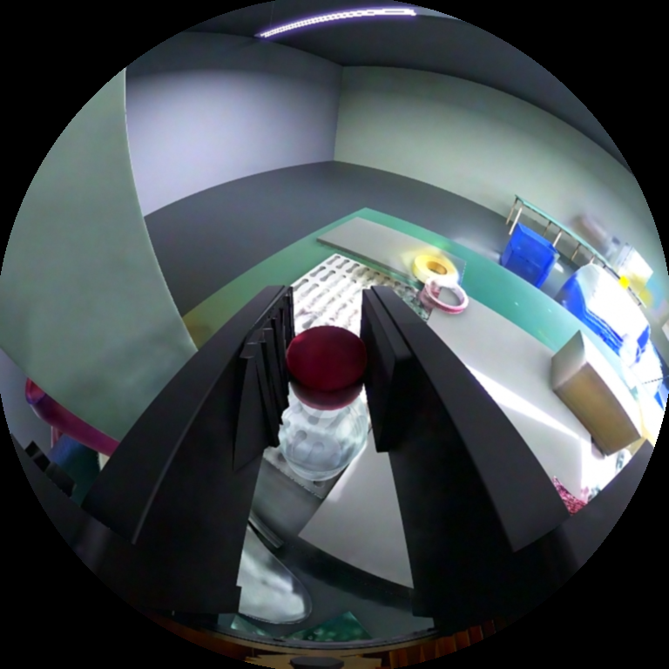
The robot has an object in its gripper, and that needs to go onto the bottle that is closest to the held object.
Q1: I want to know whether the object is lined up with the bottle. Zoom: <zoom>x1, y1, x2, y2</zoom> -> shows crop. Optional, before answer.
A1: <zoom>210, 320, 370, 480</zoom>
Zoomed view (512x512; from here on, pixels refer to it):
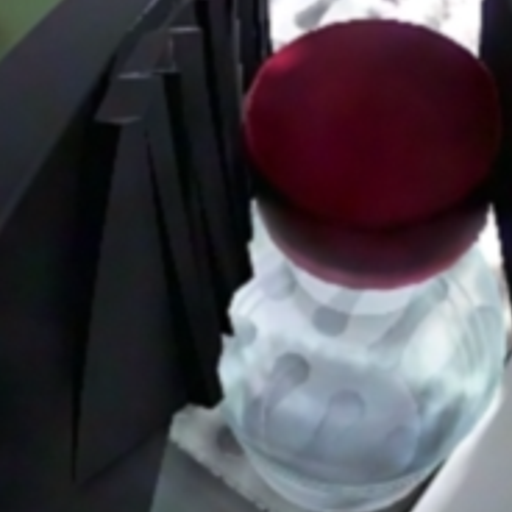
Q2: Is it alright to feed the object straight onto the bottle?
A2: Not yet. Swing the object's top 3.7 deg to the right, pivoting on its leading end. Move the object 5.5 mm further from the camera. Then slide it straight on.
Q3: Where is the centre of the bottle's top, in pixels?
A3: (364, 242)
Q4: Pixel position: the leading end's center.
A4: (373, 186)
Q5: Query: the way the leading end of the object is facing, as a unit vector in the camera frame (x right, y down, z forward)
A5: [-0.02, 0.67, 0.74]
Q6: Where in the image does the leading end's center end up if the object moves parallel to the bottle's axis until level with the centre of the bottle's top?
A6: (362, 278)
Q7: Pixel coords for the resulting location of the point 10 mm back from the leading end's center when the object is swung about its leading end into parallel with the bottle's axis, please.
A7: (380, 135)
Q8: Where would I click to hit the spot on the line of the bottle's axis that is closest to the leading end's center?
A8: (375, 144)
